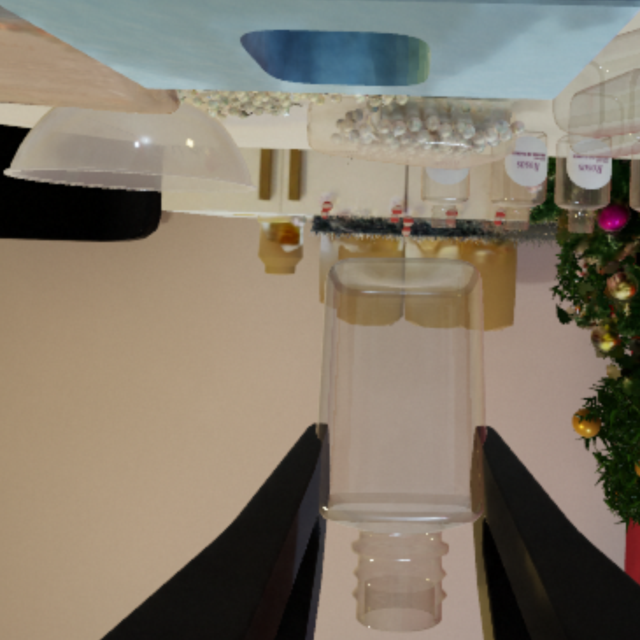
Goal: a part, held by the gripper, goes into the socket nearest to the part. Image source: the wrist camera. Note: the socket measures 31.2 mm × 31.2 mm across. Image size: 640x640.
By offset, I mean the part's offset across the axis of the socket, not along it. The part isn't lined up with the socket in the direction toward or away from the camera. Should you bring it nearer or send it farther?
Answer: Nearer
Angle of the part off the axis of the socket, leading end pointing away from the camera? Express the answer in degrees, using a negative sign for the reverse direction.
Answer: 18
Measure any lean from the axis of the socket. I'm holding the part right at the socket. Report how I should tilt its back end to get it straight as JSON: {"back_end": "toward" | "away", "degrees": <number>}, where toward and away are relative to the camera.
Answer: {"back_end": "away", "degrees": 18}
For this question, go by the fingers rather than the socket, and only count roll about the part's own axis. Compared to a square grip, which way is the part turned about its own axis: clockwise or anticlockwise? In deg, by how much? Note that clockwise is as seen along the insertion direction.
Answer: anticlockwise, 1°
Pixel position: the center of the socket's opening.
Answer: (341, 62)
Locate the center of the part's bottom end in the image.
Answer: (404, 273)
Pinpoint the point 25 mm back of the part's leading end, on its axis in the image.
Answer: (402, 404)
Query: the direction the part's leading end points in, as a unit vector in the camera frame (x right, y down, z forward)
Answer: [0.02, -0.95, 0.32]
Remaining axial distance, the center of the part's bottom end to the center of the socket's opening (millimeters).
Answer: 37.6 mm
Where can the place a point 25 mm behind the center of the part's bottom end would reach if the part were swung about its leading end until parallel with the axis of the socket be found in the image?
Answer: (400, 400)
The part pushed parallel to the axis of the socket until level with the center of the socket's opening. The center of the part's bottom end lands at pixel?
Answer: (410, 83)
